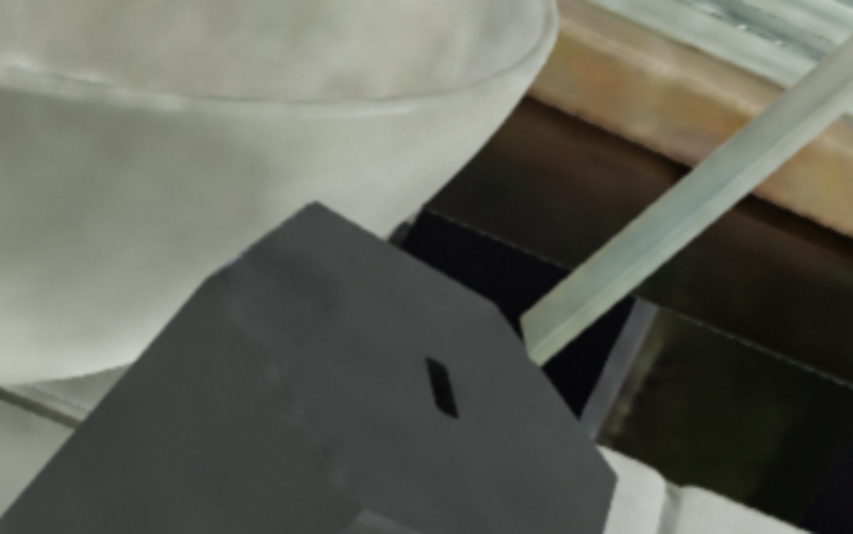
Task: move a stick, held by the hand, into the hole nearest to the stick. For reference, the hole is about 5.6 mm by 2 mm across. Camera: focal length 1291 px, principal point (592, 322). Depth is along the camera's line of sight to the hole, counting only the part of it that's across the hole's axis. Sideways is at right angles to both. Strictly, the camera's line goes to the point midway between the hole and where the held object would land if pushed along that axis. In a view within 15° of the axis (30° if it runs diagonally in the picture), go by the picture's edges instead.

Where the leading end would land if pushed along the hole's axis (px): (467, 402)
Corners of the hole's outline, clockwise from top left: (424, 354), (446, 366), (459, 420), (436, 409)
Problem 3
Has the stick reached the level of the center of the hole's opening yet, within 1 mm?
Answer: No
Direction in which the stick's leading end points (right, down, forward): [-0.74, 0.62, 0.26]
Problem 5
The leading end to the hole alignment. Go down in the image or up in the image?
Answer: Up
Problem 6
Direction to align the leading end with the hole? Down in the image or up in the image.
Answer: Up
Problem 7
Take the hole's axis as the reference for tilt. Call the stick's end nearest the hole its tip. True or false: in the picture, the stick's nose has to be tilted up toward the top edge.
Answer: False
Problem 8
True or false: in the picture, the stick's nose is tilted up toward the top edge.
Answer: True
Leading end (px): (530, 341)
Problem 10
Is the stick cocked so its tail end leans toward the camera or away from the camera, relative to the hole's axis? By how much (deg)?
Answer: Away, 4°
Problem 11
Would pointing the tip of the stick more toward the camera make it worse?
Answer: Yes
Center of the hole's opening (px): (441, 387)
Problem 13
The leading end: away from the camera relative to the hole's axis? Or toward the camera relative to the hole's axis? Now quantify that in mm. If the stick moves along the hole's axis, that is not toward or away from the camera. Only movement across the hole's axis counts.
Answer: Away, 1.1 mm
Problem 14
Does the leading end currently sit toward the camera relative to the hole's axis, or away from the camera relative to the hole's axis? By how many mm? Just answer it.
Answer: Away, 1.1 mm
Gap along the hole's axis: 6.5 mm
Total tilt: 6°
